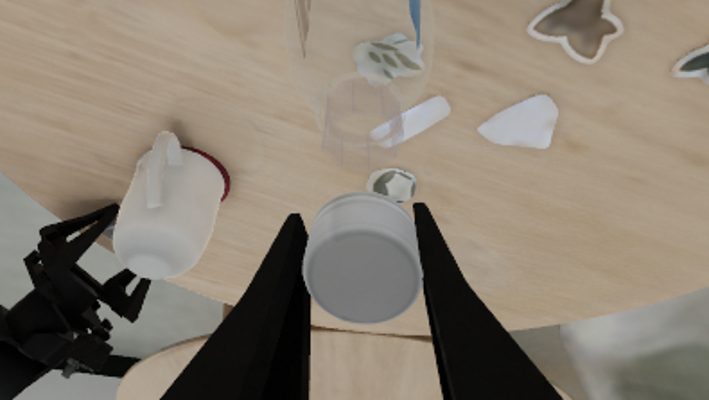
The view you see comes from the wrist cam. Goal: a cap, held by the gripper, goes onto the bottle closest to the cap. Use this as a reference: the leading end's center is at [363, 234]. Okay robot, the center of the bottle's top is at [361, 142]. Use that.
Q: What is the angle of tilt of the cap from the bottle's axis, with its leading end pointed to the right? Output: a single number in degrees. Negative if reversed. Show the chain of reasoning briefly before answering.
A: Leading end at [363, 234]
20 mm back along its center line: [362, 275]
If it were straight, that would be at [365, 294]
The difference has a component of 2.2 px to the left
At about 3.72 px/mm, that's 2.2 / 3.72 = 0.6 mm
Its tail end leans asin(0.6 / 20) = 2° that way, so its leading end points to the right
So: 2
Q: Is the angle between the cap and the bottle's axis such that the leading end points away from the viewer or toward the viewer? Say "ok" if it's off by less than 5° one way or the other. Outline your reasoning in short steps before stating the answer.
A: If it were straight, the cap would be seen about 53° from end-on
It's seen about 33° from end-on
Its tail end leans 53 - 33 = 20° toward the viewer, so its leading end points away from the viewer
So: Away
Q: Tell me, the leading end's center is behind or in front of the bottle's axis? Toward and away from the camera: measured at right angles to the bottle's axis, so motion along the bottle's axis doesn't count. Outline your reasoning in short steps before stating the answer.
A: Leading end at [363, 234], bottle at [361, 142]
Gap along the axis ≈ 24.8 mm
Pushed straight on, it lands at [362, 175]
Its miss has a component of 32.7 px away from the viewer
Scale that way ≈ 2.13 px/mm
Offset = 32.7 / 2.13 = 15.4 mm
So: Behind
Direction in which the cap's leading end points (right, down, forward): [0.13, -0.35, 0.93]
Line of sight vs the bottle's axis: 43°
